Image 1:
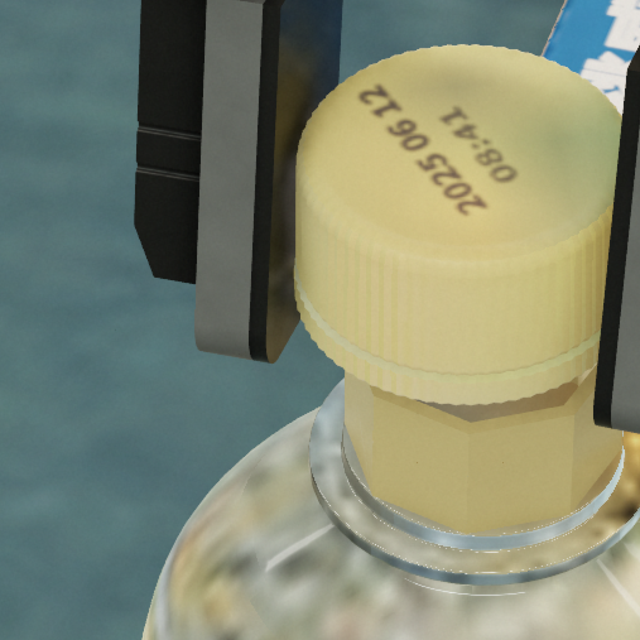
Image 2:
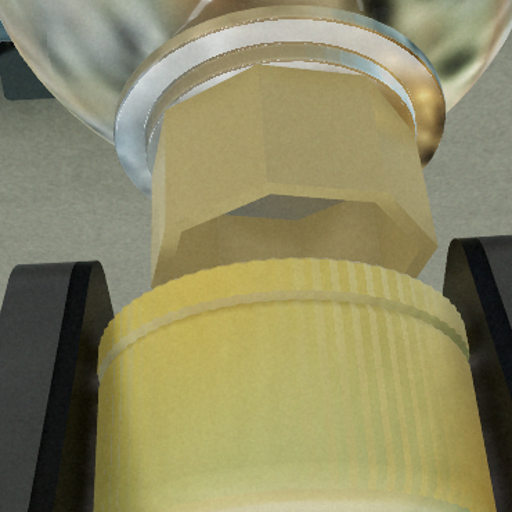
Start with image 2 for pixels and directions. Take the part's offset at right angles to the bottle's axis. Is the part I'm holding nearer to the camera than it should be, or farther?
It's farther than it should be.
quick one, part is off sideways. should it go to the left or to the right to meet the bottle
to the right
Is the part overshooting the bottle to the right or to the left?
left
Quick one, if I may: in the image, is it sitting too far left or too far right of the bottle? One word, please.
left
